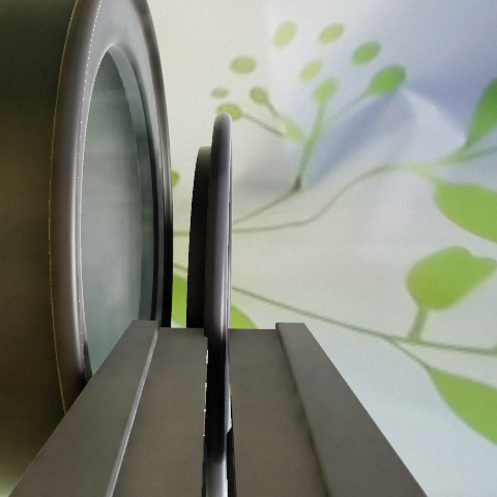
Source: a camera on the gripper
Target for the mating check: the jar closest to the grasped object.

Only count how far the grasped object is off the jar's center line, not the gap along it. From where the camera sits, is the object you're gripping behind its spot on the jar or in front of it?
Behind
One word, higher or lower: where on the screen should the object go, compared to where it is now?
higher
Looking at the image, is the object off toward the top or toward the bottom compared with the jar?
It's off toward the bottom of the image.
